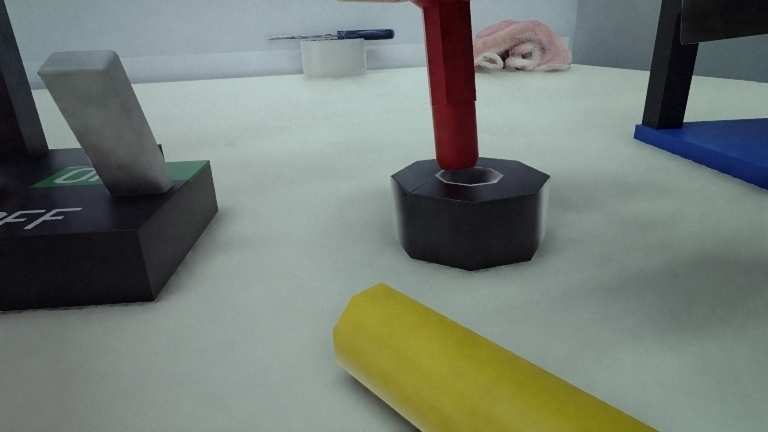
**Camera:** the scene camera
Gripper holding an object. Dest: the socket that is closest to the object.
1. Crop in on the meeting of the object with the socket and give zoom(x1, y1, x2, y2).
zoom(310, 0, 560, 250)
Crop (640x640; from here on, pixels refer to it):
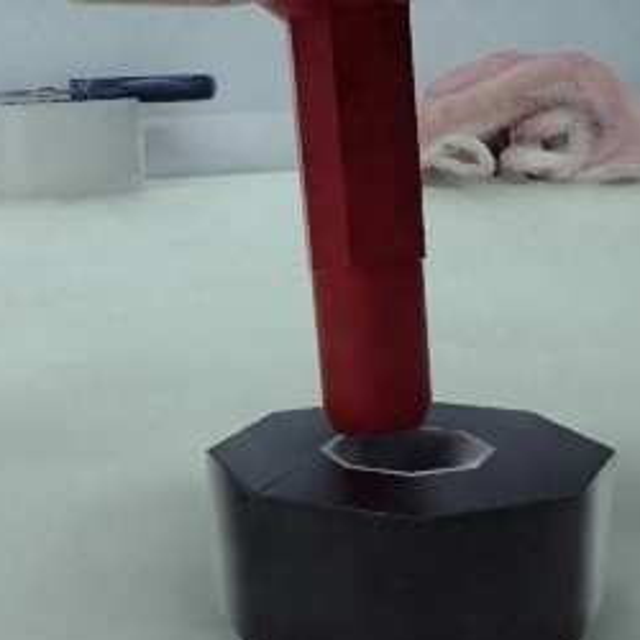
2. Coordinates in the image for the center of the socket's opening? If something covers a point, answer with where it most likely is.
(406, 448)
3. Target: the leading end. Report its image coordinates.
(379, 427)
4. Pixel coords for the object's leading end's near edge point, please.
(378, 437)
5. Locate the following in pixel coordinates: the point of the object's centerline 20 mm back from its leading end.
(365, 257)
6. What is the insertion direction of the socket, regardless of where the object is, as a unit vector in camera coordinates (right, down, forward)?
[0.03, 0.93, 0.37]
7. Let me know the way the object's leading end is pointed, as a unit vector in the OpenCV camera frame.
[0.12, 0.96, 0.27]
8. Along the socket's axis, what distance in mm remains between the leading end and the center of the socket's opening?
1.5 mm
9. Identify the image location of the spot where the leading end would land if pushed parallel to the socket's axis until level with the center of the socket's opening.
(379, 440)
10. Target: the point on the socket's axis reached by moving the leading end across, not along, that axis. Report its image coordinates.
(406, 436)
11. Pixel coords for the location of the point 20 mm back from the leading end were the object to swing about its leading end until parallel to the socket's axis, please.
(383, 258)
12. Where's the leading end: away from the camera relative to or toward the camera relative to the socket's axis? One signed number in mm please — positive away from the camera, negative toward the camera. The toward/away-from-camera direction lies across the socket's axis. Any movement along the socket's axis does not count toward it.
3.3
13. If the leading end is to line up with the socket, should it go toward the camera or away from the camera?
toward
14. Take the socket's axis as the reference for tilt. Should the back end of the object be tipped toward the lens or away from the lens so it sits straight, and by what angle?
Toward the lens, 5°
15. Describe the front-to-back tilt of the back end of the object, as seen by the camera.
Leaning away from the camera
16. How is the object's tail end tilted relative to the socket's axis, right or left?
left
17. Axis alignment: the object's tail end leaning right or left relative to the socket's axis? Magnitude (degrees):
left, 6 degrees
